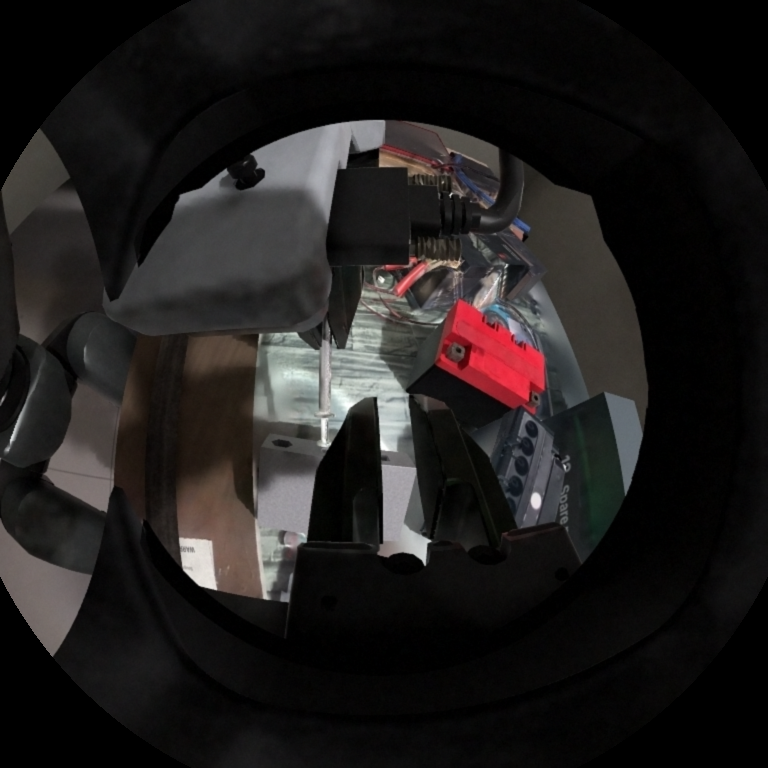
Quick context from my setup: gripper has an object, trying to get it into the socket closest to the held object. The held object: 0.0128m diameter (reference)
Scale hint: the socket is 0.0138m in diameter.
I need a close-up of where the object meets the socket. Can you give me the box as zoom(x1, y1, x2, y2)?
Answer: zoom(260, 370, 380, 490)
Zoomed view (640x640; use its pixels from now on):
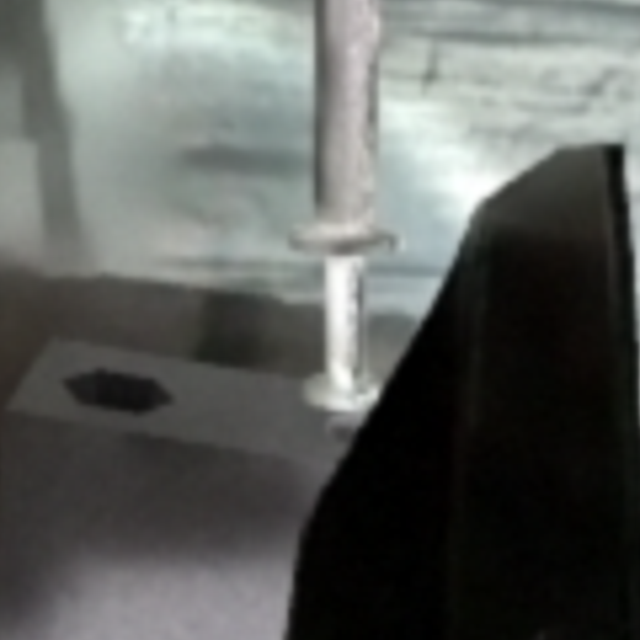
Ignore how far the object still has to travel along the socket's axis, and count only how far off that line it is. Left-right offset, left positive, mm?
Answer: 4.9 mm
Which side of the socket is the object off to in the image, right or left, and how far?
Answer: Left, 4.9 mm
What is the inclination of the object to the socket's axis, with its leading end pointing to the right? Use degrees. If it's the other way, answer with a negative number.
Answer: 9
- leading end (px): (346, 397)
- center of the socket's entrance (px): (384, 433)
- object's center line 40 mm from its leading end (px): (347, 39)
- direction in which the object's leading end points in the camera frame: [-0.03, 1.00, 0.07]
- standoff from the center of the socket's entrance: 5.1 mm
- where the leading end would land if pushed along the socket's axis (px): (340, 438)
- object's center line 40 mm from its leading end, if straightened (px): (401, 46)
